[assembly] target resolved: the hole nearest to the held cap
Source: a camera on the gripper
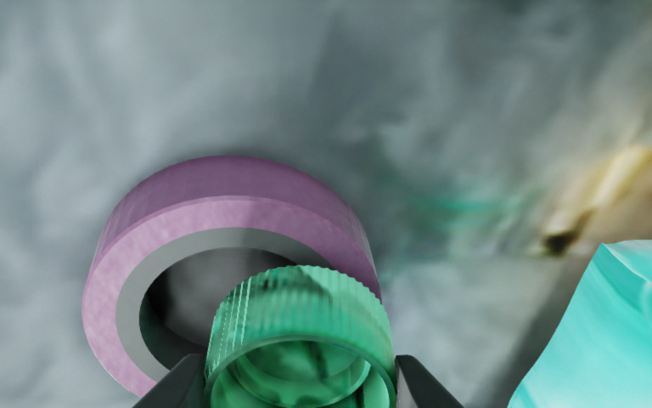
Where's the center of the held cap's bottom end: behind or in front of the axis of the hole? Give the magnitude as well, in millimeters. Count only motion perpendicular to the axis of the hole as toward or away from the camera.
0 mm

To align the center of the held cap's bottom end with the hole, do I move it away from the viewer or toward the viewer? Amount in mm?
0 mm

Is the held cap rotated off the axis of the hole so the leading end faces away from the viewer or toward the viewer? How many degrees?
away, 1°

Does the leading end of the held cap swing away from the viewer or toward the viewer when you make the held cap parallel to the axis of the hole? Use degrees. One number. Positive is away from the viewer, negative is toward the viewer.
-1
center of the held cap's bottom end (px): [301, 331]
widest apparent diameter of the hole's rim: 190 px
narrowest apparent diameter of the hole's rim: 141 px
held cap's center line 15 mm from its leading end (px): [300, 396]
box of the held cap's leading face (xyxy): [213, 261, 389, 393]
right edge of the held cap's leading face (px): [389, 332]
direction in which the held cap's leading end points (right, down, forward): [-0.01, -0.53, 0.85]
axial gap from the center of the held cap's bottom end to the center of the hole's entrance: 3 mm
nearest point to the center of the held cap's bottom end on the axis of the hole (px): [235, 333]
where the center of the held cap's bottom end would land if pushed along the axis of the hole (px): [300, 321]
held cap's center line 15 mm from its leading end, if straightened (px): [307, 397]
